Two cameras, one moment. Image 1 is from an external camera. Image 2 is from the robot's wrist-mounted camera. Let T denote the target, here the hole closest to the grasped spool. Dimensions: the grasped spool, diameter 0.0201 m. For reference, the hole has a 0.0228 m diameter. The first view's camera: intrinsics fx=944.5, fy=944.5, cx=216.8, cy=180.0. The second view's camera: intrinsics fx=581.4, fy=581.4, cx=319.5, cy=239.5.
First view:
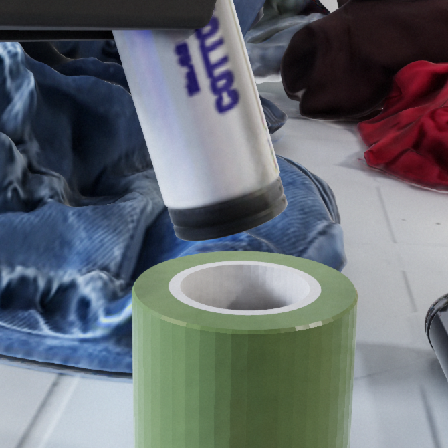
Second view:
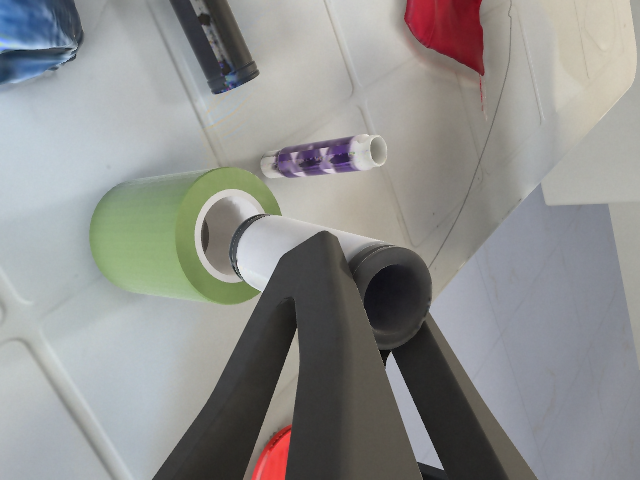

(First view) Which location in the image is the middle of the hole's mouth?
[244, 285]
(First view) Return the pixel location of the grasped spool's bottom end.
[231, 219]
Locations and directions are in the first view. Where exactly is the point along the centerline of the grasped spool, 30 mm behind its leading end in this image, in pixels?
[181, 48]
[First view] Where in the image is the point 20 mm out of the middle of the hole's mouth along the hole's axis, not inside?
[247, 175]
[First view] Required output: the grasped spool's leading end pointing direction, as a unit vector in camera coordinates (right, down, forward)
[0.27, 0.94, 0.21]
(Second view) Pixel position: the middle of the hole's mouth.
[234, 235]
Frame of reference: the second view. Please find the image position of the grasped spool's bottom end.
[262, 249]
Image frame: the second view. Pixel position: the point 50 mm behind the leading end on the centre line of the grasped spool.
[371, 291]
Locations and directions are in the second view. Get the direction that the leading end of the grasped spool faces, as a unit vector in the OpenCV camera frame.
[-0.52, -0.15, 0.84]
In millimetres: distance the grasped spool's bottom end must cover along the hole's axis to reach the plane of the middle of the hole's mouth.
13 mm
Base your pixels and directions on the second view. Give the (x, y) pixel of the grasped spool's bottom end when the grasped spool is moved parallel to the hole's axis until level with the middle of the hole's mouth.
[232, 249]
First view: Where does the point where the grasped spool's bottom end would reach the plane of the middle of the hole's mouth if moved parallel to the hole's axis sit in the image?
[230, 291]
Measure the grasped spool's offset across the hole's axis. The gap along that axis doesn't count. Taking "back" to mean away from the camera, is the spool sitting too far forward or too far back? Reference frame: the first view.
too far forward
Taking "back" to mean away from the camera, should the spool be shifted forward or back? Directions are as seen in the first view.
back
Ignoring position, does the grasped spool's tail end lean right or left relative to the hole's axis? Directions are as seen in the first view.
left
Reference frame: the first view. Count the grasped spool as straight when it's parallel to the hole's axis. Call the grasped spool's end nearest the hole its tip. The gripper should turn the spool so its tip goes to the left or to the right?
So the tip goes to the left.
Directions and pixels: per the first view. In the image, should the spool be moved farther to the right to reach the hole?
Yes
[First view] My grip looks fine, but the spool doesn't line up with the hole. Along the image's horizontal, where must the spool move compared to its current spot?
To the right of it.
